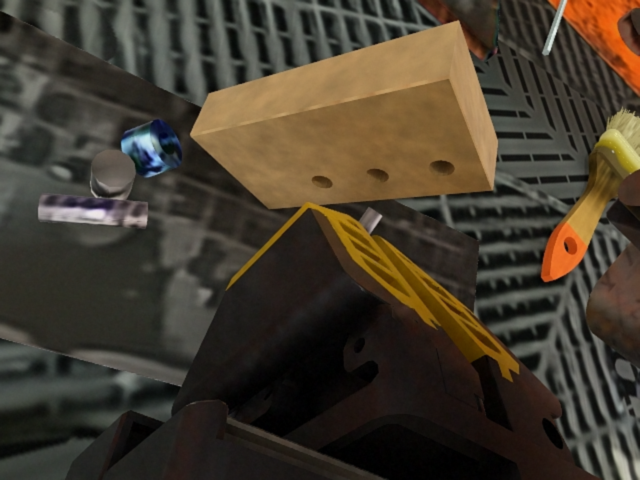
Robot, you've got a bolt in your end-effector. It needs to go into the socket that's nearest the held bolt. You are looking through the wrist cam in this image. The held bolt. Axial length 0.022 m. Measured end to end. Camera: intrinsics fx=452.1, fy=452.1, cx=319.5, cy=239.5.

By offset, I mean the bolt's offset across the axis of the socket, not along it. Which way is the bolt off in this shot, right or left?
It's off to the right.
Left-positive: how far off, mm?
-2.1 mm
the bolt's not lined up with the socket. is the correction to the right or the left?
to the left
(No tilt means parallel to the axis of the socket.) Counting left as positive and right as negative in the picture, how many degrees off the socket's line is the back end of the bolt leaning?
21°
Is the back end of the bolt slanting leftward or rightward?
It slants leftward.
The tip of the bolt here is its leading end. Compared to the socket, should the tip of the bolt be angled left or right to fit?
Left.
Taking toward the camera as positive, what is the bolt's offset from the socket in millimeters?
1.3 mm
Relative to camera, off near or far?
Near
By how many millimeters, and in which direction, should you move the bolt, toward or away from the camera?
1.3 mm away from the camera
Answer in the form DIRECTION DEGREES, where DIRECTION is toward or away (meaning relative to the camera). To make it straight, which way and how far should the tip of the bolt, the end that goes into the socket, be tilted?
away 28
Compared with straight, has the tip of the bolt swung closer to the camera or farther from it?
closer
